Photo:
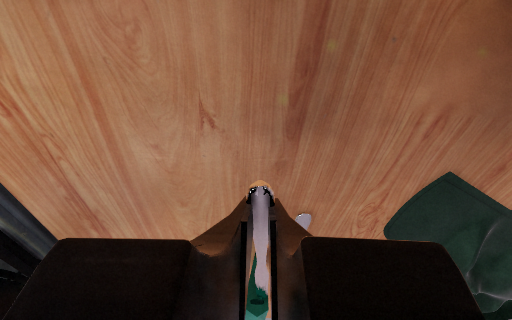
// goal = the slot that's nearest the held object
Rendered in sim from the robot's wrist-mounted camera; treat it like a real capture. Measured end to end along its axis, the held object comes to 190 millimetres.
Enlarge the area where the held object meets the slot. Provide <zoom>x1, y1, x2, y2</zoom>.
<zoom>200, 220, 300, 320</zoom>
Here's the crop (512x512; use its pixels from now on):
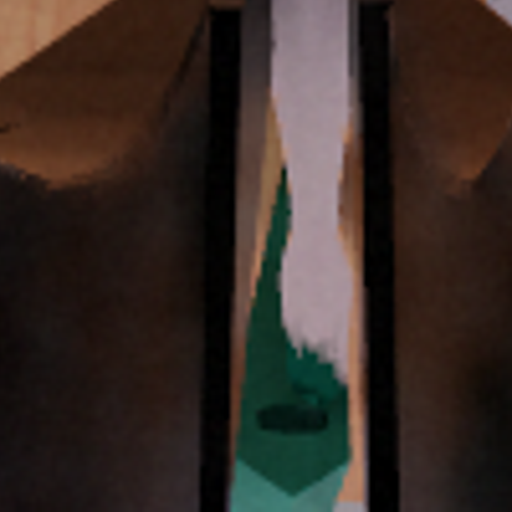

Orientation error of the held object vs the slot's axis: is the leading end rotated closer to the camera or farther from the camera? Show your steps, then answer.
Leading end at (318, 403)
50 mm back along its center line: (317, 320)
If it were straight, that would be at (344, 309)
The difference has a component of 17.9 px closer to the camera
At about 5.91 px/mm, that's 17.9 / 5.91 = 3.0 mm
Its back end leans asin(3.0 / 50) = 3° that way, so its leading end points farther from the camera
Final answer: Farther

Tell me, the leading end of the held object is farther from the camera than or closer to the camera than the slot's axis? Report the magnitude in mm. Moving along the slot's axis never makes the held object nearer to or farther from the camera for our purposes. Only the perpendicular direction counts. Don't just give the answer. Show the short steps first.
Leading end at (318, 403), slot at (292, 419)
Gap along the axis ≈ 3.5 mm
Pushed straight in, it lands at (316, 408)
Its miss has a component of 18.2 px farther from the camera
Scale that way ≈ 5.35 px/mm
Offset = 18.2 / 5.35 = 3.4 mm
Final answer: Farther, 3.4 mm

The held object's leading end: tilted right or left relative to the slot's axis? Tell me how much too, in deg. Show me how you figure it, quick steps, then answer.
Leading end at (318, 403)
50 mm back along its center line: (317, 320)
If it were straight, that would be at (344, 309)
The difference has a component of 23.5 px left
At about 5.8 px/mm, that's 23.5 / 5.8 = 4.1 mm
Its back end leans asin(4.1 / 50) = 5° that way, so its leading end points right
Final answer: Right, 5 deg
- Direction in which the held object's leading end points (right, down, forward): [0.02, 0.70, 0.71]
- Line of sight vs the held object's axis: 15 deg
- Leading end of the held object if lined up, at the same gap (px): (293, 413)
